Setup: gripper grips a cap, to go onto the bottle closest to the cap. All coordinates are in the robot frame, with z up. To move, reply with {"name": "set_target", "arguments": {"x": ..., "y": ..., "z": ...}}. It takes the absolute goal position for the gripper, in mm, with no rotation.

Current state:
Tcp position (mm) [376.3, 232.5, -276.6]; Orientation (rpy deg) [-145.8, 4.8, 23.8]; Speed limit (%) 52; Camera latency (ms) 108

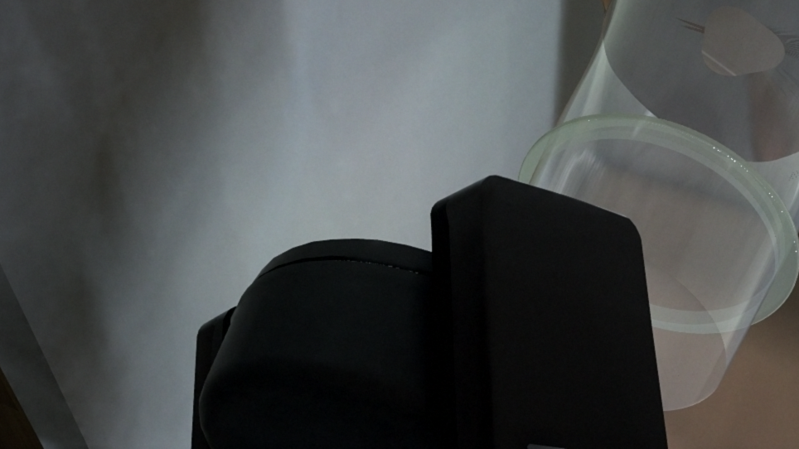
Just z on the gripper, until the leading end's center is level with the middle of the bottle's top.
{"name": "set_target", "arguments": {"x": 376.3, "y": 232.5, "z": -295.4}}
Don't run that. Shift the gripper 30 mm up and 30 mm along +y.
{"name": "set_target", "arguments": {"x": 376.3, "y": 262.5, "z": -246.6}}
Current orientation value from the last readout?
[-145.8, 4.8, 23.8]
